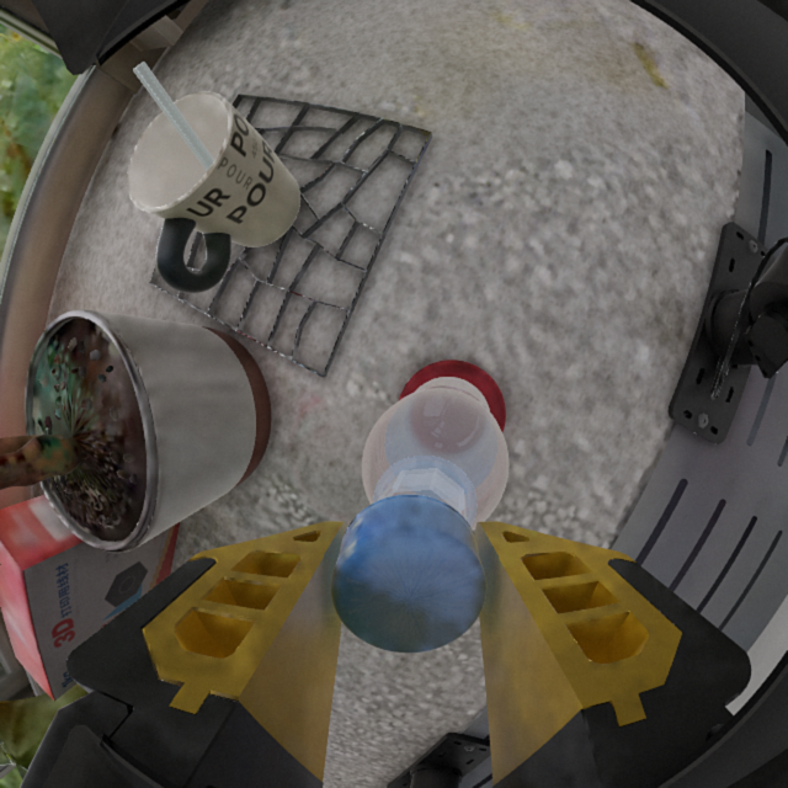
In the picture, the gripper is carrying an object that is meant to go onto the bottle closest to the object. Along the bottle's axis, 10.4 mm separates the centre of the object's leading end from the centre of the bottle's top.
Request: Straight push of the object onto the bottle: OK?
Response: Not yet. Swing the object's rear end 7 deg left and 3 deg away from the camera, pivoting on its leading end. Shift the object 2 mm towards the camera. Then push it straight on.
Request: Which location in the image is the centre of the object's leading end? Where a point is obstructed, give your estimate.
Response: (409, 555)
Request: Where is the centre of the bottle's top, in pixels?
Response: (417, 531)
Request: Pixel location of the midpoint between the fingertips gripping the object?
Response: (409, 537)
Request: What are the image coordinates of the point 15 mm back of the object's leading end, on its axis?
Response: (408, 589)
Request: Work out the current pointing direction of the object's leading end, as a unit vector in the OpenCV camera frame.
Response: [0.04, -0.07, 1.00]
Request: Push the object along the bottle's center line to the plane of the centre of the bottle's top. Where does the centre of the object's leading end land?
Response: (414, 537)
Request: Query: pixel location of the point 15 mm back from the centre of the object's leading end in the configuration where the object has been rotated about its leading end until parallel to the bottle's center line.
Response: (398, 589)
